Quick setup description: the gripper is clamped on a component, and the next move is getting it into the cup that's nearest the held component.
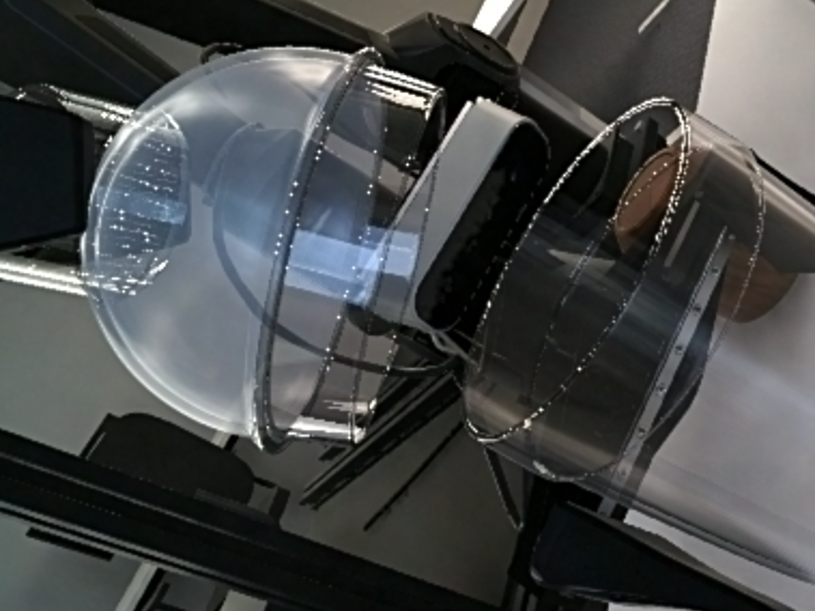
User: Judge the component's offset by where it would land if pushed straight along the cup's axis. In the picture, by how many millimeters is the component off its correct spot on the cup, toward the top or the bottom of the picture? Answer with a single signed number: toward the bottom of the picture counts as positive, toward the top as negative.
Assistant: +18.5 mm
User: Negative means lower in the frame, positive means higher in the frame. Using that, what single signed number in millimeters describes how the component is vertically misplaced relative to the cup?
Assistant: -18.5 mm
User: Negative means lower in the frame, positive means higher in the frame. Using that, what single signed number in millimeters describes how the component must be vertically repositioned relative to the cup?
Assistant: +18.5 mm
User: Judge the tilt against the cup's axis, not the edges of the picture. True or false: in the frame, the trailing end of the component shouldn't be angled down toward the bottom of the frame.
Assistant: True
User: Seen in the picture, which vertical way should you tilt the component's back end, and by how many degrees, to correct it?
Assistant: Up, 16°
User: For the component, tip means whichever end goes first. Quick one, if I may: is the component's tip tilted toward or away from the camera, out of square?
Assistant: Toward
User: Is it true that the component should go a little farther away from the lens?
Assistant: No
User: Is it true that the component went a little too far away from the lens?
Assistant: Yes
